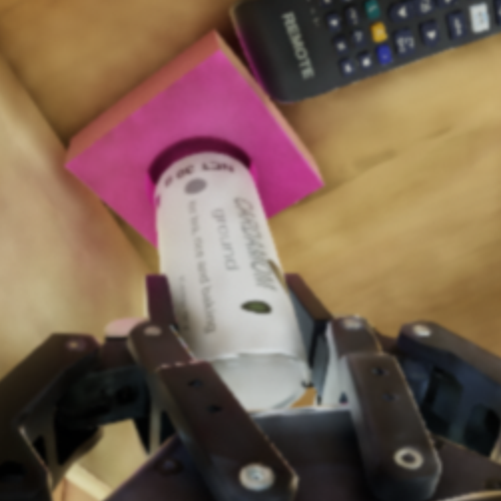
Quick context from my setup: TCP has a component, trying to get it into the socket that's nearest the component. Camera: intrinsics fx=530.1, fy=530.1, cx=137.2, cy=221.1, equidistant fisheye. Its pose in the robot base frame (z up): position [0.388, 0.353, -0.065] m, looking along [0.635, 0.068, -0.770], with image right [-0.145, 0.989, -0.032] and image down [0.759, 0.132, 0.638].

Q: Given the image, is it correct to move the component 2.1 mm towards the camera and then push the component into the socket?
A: Not yet. Tilt the component's back end 3° left, pivoting on its leading end. Then make that move, and push it straight in.
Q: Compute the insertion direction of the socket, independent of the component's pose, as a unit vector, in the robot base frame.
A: [0.00, 0.00, -1.00]
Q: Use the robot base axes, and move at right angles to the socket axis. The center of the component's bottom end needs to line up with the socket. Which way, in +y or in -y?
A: -y
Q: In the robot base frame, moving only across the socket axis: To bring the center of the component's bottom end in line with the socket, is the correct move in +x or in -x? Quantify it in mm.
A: 1.7 mm -x
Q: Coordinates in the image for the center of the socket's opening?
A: (201, 184)
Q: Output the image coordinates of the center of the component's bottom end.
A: (204, 193)
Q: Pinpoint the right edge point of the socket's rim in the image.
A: (257, 178)
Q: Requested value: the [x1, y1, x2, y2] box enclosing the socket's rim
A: [145, 136, 256, 227]
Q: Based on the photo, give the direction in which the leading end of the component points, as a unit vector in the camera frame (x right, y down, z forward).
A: [-0.03, -0.65, 0.76]
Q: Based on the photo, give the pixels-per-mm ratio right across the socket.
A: 2.5
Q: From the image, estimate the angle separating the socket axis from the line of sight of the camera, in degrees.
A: 36
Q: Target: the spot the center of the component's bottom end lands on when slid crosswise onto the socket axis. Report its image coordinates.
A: (201, 189)
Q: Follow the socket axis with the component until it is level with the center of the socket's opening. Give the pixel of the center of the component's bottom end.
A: (204, 188)
